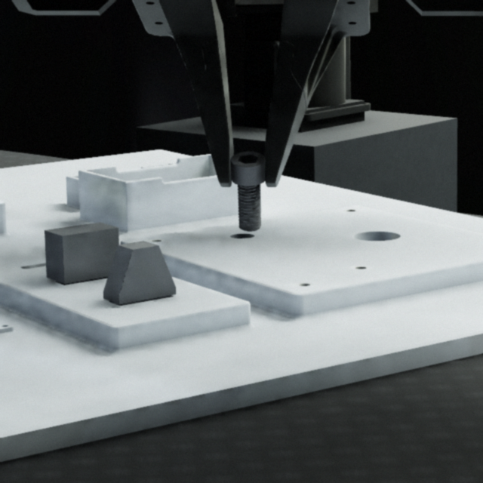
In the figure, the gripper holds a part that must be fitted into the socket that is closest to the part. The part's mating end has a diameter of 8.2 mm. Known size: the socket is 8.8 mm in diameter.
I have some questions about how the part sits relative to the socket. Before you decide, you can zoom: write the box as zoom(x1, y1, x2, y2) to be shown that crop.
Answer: zoom(190, 150, 310, 270)
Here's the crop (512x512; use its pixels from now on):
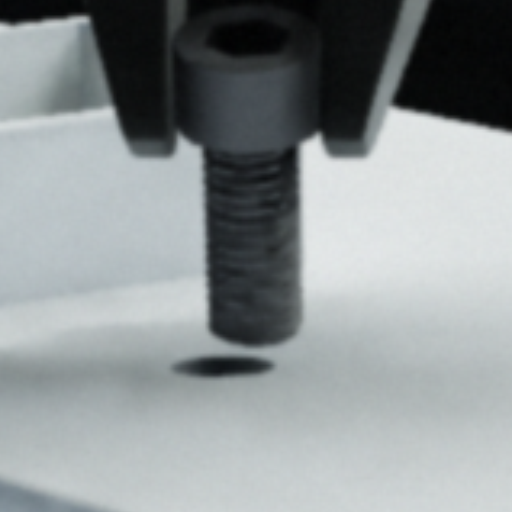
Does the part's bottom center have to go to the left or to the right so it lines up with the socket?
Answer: left
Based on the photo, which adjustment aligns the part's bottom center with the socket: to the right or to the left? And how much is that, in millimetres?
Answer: 3.0 mm left
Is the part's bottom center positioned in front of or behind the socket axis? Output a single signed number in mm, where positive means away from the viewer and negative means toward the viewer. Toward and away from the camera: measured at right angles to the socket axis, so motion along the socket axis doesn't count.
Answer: 2.0
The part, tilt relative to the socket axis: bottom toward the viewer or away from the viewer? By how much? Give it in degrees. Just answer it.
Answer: 18 degrees away
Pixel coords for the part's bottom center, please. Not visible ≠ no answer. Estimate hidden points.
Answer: (255, 326)
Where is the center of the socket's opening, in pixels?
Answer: (222, 365)
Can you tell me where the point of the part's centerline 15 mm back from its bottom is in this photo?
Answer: (251, 173)
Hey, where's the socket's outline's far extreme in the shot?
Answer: (221, 355)
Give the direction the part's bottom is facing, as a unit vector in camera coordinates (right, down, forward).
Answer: [0.03, 0.87, 0.49]
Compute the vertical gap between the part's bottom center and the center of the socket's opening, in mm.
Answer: 2.9
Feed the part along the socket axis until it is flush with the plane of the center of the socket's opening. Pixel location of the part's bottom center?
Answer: (256, 360)
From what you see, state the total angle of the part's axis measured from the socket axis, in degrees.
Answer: 18
